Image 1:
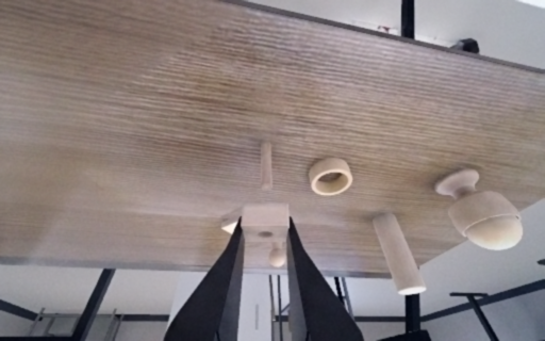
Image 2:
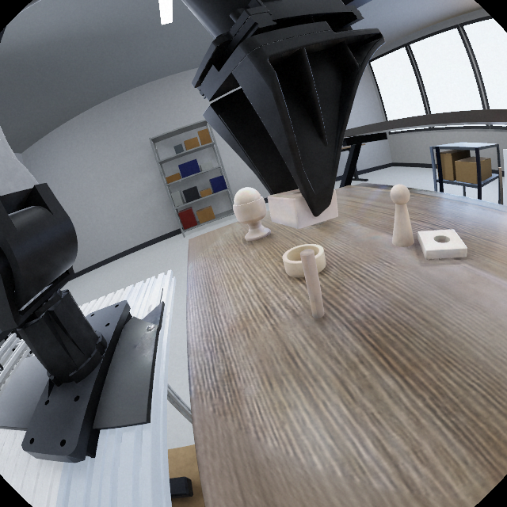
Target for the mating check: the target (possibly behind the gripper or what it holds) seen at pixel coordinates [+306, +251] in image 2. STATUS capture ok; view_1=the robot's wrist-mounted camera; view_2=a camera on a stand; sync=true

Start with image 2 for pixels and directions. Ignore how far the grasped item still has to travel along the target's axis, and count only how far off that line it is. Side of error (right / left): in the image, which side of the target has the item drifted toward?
Right

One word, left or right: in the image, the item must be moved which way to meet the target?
left

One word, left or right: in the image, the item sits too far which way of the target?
right

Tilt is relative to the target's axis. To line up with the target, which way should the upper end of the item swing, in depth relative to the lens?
Toward the lens

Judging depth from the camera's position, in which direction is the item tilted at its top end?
Away from the camera's position

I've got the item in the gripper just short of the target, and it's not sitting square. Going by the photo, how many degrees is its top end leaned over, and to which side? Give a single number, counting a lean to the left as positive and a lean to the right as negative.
-5°

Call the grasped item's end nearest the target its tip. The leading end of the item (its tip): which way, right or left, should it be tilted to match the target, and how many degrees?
Right, 5°
